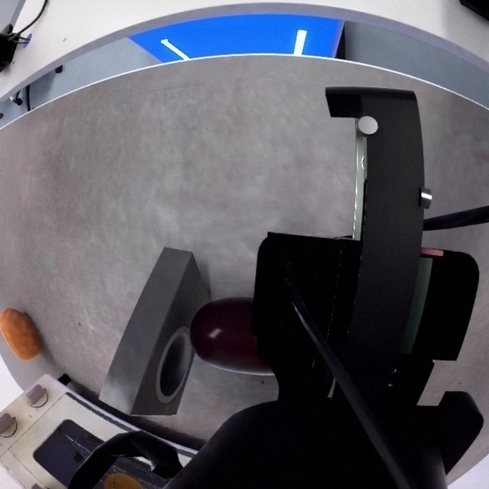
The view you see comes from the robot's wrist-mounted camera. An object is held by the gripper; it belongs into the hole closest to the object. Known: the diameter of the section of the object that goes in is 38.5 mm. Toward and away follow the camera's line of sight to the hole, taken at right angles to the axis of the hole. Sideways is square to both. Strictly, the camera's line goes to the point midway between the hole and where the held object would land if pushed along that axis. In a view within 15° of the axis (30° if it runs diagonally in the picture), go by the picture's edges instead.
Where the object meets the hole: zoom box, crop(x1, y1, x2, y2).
crop(80, 170, 330, 420)
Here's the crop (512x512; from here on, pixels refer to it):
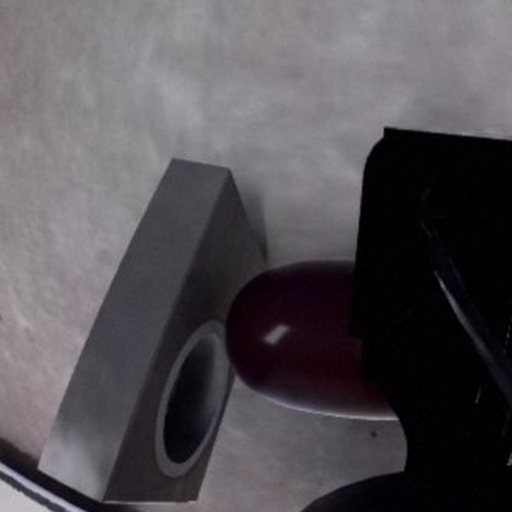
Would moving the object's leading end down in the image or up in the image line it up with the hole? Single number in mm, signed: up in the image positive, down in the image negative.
-23.6
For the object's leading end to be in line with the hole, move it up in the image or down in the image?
Down
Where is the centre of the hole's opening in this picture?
(196, 400)
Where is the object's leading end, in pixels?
(228, 324)
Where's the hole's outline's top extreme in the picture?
(214, 334)
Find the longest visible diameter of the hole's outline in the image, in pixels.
134 px
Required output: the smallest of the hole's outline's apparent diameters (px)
49 px
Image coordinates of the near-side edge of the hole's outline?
(168, 397)
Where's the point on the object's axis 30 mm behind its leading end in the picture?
(335, 340)
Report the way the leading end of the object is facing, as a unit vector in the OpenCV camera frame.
[-0.99, -0.08, 0.14]
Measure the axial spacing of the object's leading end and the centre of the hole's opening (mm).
4.1 mm
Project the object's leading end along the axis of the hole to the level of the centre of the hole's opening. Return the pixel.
(215, 321)
